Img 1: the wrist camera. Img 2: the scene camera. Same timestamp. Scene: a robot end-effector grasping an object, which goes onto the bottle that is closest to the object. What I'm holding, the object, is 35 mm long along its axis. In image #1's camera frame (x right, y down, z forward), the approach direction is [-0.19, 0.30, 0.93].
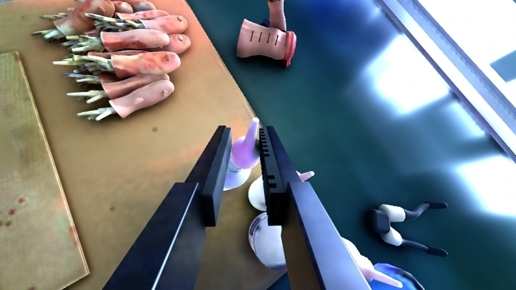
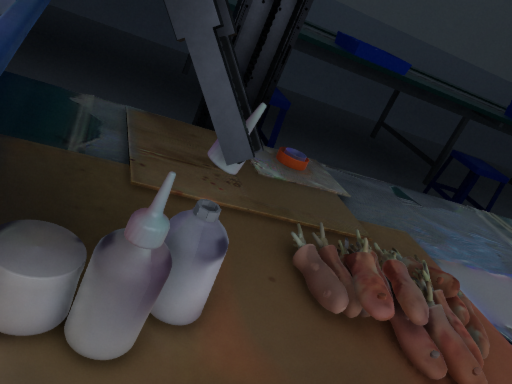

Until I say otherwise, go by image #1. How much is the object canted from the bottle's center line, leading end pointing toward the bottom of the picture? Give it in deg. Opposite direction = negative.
13

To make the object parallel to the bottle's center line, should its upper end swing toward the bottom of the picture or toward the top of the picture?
down

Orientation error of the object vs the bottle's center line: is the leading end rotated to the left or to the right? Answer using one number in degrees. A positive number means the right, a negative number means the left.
1

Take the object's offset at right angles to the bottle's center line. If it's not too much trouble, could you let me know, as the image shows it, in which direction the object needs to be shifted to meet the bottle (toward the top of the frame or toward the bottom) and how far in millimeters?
Toward the top of the frame, 2 mm

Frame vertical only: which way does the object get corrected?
Toward the top

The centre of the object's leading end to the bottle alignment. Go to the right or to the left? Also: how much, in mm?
left, 5 mm

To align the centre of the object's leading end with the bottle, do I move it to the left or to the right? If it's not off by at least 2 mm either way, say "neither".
left
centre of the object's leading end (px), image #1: [244, 156]
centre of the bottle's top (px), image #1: [234, 162]
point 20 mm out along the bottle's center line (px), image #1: [236, 155]
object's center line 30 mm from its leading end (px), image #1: [252, 126]
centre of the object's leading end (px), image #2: [221, 163]
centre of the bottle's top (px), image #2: [209, 205]
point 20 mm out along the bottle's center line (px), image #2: [223, 171]
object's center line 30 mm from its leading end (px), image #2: [258, 112]
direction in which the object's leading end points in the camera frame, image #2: [-0.57, 0.72, 0.39]
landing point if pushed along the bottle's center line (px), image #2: [203, 207]
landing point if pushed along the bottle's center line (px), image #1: [240, 164]

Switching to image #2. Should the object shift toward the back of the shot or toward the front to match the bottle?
Toward the back
